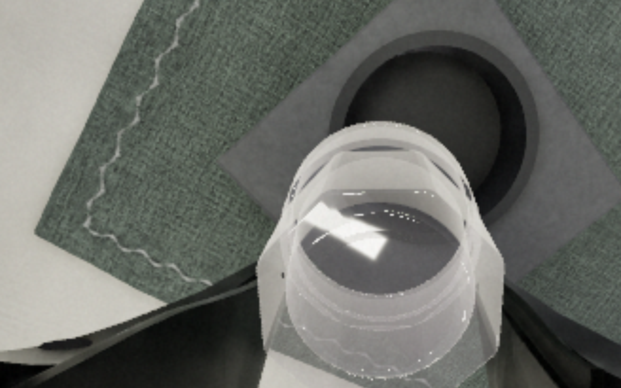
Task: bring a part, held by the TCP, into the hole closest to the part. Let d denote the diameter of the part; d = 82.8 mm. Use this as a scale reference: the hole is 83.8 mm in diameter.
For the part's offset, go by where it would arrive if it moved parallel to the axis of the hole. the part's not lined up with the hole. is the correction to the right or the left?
to the right
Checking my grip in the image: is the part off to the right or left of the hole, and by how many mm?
Left, 25.2 mm
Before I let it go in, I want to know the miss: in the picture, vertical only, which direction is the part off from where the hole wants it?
Down
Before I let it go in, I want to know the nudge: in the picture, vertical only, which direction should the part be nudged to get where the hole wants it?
Up
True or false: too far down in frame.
True
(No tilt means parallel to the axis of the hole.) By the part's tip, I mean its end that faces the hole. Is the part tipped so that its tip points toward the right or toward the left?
Its tip points toward the right.
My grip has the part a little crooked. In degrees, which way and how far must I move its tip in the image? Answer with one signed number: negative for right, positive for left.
5°
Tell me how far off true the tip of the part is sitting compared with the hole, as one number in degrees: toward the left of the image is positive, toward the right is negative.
-5°
